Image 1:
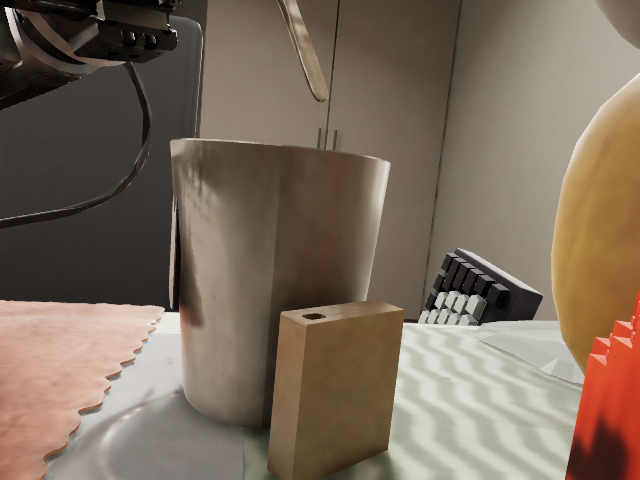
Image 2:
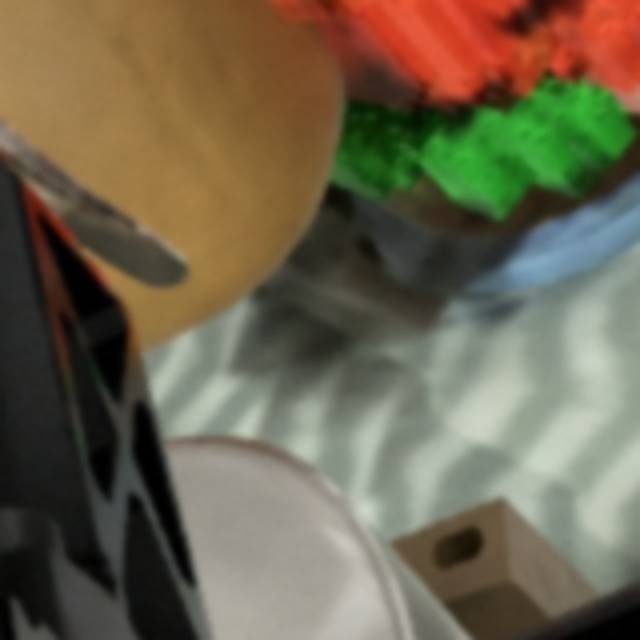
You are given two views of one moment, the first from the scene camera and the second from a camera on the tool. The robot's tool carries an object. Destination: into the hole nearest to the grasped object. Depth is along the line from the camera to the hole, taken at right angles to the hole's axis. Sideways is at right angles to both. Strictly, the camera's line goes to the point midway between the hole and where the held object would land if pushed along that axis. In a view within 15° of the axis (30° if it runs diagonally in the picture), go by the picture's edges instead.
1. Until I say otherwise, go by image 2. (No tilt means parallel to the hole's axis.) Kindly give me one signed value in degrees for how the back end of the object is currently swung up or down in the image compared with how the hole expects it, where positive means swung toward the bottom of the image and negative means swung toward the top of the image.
+5°

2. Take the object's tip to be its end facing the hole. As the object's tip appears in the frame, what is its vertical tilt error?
Tip tilted up

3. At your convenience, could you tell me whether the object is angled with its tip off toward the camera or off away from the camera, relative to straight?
Away

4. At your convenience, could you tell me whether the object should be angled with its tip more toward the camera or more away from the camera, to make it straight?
Toward

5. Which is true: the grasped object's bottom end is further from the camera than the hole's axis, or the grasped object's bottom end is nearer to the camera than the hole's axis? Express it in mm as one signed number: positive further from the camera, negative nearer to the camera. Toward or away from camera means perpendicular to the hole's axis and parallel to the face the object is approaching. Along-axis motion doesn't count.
-3.8

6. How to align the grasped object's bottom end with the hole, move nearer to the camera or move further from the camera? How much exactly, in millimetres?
further, 3.8 mm
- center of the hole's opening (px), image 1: (314, 316)
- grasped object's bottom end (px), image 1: (322, 100)
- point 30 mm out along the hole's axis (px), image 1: (323, 221)
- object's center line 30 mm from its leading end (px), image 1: (290, 11)
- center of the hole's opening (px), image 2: (458, 547)
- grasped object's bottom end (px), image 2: (175, 278)
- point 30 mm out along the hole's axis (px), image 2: (332, 428)
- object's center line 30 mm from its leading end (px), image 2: (57, 198)
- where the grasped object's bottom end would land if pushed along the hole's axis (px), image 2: (473, 561)
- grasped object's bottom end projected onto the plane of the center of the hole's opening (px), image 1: (302, 314)

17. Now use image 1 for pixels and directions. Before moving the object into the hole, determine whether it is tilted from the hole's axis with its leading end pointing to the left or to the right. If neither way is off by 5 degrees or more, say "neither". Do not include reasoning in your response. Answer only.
right

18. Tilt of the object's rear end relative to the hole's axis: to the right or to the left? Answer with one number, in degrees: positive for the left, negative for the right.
24
